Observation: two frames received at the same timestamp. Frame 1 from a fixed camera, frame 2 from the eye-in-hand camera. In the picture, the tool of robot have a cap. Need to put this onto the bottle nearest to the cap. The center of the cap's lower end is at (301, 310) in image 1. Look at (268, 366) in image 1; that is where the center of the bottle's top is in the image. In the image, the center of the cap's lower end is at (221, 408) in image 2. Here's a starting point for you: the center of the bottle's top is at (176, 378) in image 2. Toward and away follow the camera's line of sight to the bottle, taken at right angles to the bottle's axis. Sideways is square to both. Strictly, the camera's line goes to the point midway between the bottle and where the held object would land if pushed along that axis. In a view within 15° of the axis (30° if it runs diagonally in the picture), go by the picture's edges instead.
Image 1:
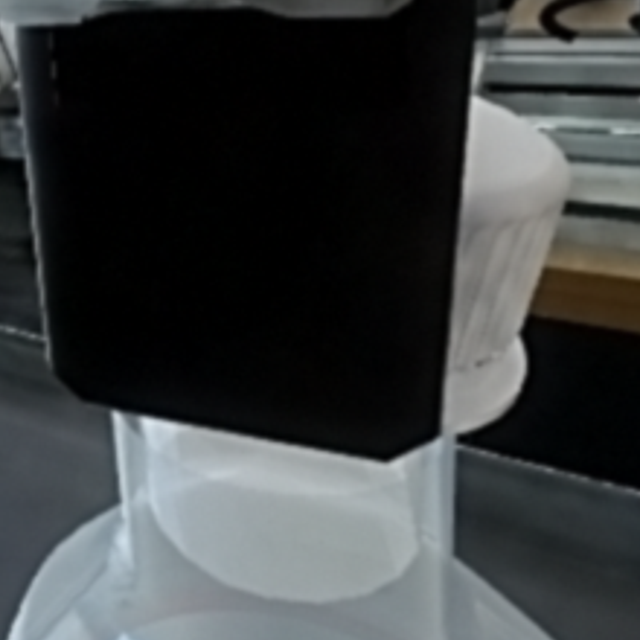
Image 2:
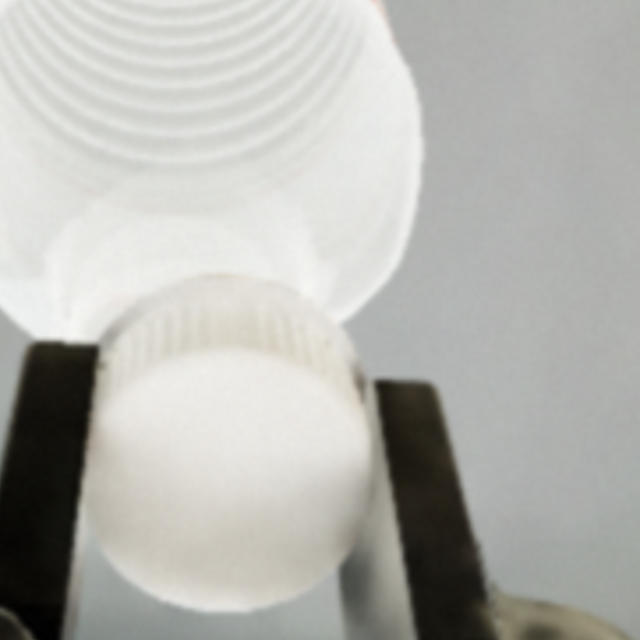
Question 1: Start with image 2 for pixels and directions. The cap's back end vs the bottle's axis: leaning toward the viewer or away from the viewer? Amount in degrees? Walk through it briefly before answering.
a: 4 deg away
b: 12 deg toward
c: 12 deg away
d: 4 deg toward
Leading end at (221, 408)
10 mm back along its center line: (224, 455)
If it were straight, that would be at (223, 474)
The difference has a component of 17.5 px toward the viewer
At about 8.92 px/mm, that's 17.5 / 8.92 = 2.0 mm
Its back end leans asin(2.0 / 10) = 12° that way, so its leading end points away from the viewer
Final answer: b
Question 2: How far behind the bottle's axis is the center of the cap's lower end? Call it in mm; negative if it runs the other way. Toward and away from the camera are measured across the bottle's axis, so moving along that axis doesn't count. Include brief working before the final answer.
Image 2: leading end at (221, 408), bottle at (176, 378)
Image 1: leading end at (301, 310), bottle at (268, 366)
Let g be the gap along the axis, d the offset away from image 2's camera, and s the offset to the right in image 2
s ≈ 4.3 mm
In image 2 it looks 2.7 mm out along the axis: 0.57 g + 0.82 d - 0.02 s = 2.7
In image 1 it looks 4.3 mm out along the axis: 0.81 g - 0.58 s = 4.3
Solving: g = 8.4 mm, d = -2.4 mm
Final answer: -2.4
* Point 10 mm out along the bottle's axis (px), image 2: (175, 439)
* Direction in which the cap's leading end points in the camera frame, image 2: [0.02, -0.38, 0.93]
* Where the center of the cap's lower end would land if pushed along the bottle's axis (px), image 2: (220, 358)
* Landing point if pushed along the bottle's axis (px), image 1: (304, 402)
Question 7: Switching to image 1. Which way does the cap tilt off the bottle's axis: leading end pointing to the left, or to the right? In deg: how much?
Left, 11 deg
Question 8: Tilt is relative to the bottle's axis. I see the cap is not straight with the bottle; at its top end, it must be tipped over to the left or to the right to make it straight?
It must be tipped to the left.
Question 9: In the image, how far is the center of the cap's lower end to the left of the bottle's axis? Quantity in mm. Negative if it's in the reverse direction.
-2.5
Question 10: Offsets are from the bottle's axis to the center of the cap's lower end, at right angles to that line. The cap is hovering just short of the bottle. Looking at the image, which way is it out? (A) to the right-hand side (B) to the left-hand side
A
